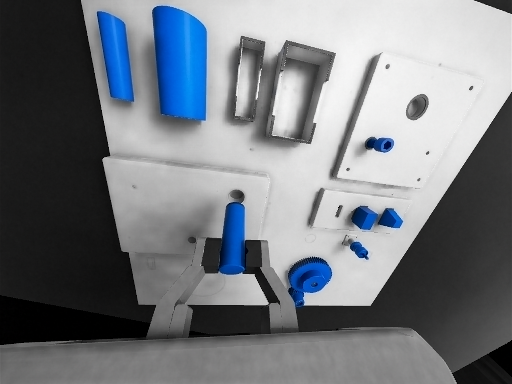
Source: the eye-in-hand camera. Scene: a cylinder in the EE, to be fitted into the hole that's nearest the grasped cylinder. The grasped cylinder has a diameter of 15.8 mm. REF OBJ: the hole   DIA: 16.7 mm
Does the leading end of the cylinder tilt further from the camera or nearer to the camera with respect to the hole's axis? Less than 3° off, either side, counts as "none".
Nearer
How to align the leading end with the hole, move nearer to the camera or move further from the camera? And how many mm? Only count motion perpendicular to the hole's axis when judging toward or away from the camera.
Further, 5 mm
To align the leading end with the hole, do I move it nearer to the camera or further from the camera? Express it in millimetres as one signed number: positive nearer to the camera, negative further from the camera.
-5
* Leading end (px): [235, 208]
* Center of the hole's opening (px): [236, 197]
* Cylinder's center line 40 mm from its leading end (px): [232, 255]
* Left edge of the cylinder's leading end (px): [225, 207]
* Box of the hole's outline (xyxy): [228, 189, 244, 204]
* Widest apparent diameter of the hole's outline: 16 px
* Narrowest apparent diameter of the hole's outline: 15 px
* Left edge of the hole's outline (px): [227, 196]
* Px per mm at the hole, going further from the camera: 0.9
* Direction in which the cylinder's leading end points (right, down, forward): [-0.05, -0.69, 0.72]
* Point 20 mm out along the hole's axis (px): [235, 206]
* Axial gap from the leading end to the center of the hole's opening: 32 mm
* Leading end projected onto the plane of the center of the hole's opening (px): [236, 193]
